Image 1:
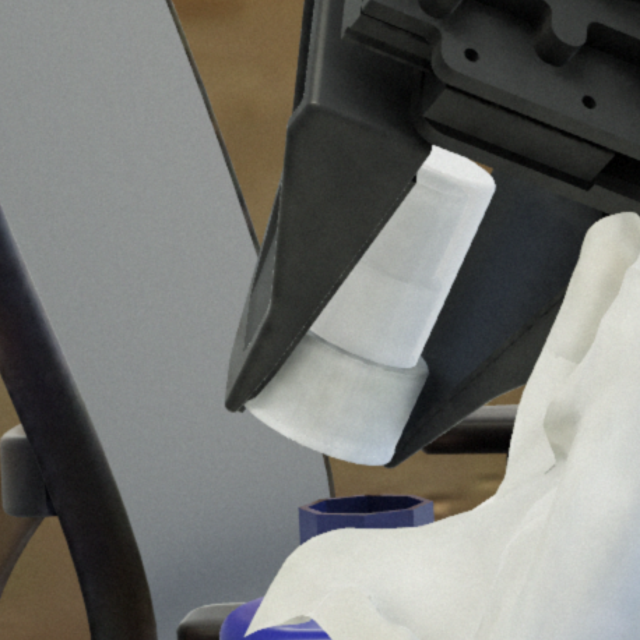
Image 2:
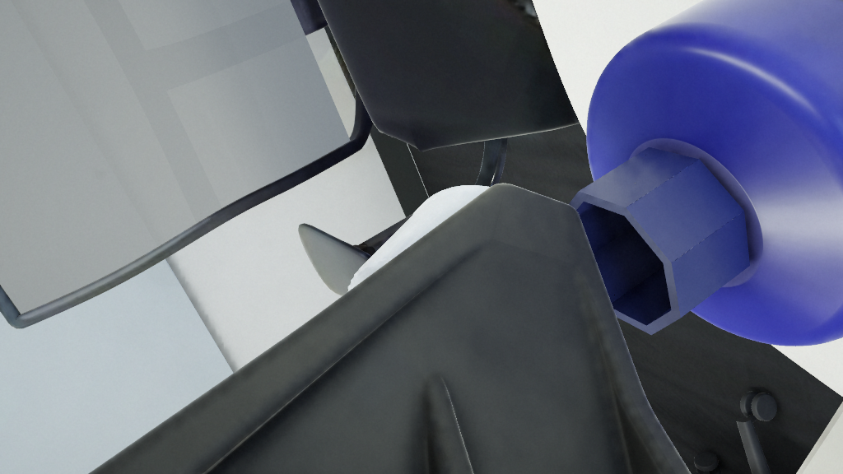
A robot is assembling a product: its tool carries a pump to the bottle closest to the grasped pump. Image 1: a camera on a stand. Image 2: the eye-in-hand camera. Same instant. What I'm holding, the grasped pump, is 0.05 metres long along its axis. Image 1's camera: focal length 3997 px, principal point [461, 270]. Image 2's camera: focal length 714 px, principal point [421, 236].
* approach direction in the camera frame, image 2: [0.81, -0.49, 0.32]
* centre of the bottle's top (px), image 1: [365, 504]
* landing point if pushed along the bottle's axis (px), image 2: [563, 228]
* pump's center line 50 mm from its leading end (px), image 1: [436, 157]
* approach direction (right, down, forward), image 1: [0.05, 0.99, 0.10]
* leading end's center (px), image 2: [495, 273]

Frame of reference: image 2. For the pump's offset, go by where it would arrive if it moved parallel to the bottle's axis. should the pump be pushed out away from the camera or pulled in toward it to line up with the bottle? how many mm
pulled in toward the camera, 6.0 mm

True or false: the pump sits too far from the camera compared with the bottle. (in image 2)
True
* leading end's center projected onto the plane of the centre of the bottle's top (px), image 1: [318, 501]
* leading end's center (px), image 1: [314, 425]
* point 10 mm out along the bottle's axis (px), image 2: [559, 302]

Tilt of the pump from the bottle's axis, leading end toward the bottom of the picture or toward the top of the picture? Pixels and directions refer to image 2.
up

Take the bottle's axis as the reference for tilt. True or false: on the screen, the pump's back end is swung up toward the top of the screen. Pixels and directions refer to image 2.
False

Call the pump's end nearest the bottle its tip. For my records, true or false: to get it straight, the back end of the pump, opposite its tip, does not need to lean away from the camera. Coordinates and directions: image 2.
False
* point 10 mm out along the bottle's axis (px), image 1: [362, 444]
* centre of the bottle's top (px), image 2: [615, 264]

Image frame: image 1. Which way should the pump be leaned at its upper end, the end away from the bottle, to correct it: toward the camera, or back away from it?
Back away from it

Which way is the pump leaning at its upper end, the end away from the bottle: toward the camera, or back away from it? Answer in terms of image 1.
Toward the camera
